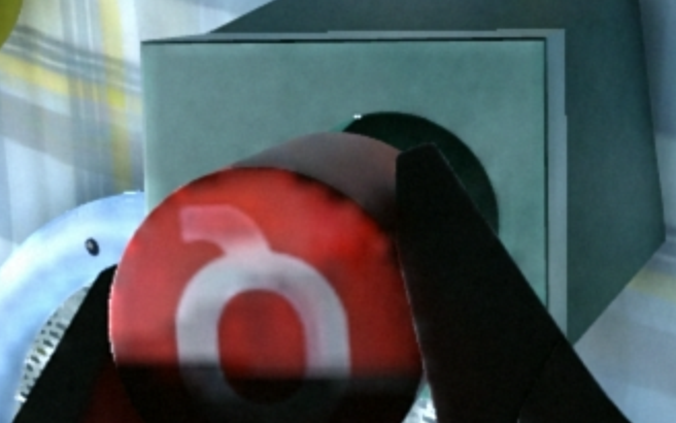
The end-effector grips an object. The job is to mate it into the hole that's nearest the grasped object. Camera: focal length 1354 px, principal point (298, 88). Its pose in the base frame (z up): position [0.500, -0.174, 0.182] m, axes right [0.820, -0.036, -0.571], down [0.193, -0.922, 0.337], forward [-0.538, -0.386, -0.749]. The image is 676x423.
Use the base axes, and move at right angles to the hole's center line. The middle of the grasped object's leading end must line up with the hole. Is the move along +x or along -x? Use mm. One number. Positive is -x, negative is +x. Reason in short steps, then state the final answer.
Move right ≈ -6.0 mm, along [0.94, 0.05, -0.34]
Move toward the bottom of the picture ≈ 4.8 mm, along [0.15, -0.95, 0.27]
x: -6.0 × 0.94 + 4.8 × 0.15 = -4.9 mm
Answer: 4.9
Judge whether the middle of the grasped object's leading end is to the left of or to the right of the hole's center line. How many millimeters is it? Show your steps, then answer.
Leading end at (337, 265), hole at (390, 219)
Gap along the axis ≈ 55.4 mm
Pushed straight in, it lands at (430, 189)
Its miss has a component of 39.8 px right
Scale that way ≈ 6.61 px/mm
Offset = 39.8 / 6.61 = 6.0 mm
Answer: Right, 6.0 mm
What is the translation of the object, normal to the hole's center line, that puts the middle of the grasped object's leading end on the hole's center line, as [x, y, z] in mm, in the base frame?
[-4.9, -4.9, 3.3]
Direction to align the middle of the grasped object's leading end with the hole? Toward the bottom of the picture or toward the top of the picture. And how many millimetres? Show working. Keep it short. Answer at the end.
Leading end at (337, 265), hole at (390, 219)
Gap along the axis ≈ 55.4 mm
Pushed straight in, it lands at (430, 189)
Its miss has a component of 32.1 px toward the top of the picture
Scale that way ≈ 6.65 px/mm
Offset = 32.1 / 6.65 = 4.8 mm
Answer: Down, 4.8 mm
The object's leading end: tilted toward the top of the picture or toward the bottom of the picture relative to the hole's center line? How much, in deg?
0°
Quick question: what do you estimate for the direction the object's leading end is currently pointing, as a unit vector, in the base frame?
[-0.31, -0.30, -0.90]
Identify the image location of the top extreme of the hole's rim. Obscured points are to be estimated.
(391, 111)
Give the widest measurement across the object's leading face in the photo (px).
272 px
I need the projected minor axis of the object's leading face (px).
255 px
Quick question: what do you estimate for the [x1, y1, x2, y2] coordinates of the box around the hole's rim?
[286, 111, 498, 326]
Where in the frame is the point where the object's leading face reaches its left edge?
(210, 257)
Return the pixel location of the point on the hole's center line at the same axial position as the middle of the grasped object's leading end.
(285, 305)
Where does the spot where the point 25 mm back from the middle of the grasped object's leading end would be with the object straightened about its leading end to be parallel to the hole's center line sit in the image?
(270, 320)
